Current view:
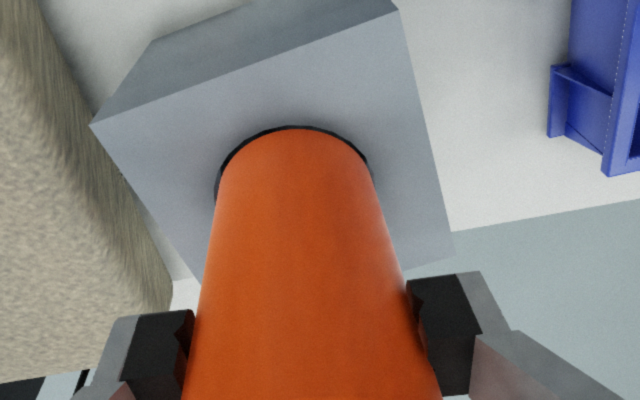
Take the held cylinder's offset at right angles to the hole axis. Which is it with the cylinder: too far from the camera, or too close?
Too close to the camera, 2.7 mm.
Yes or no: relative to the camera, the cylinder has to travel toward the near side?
No
